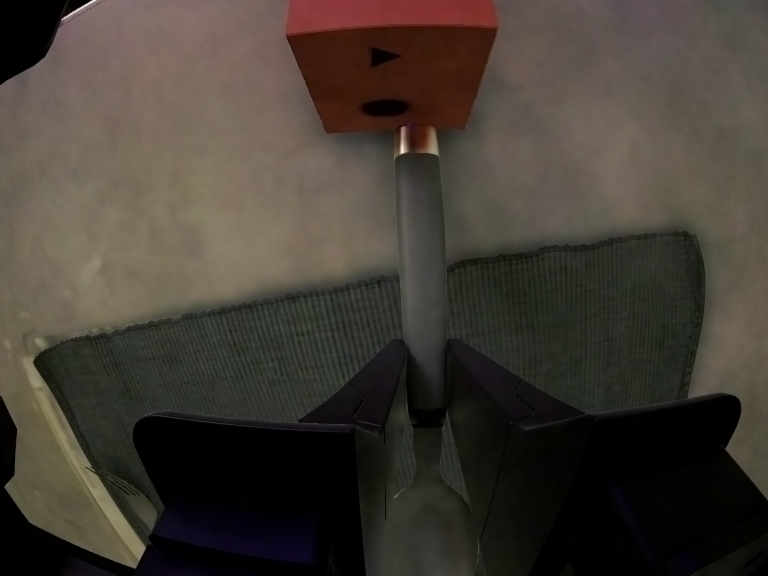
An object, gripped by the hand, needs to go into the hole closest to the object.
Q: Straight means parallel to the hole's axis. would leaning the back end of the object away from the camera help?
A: yes
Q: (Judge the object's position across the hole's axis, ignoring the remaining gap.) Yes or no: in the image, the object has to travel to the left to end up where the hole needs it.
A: Yes
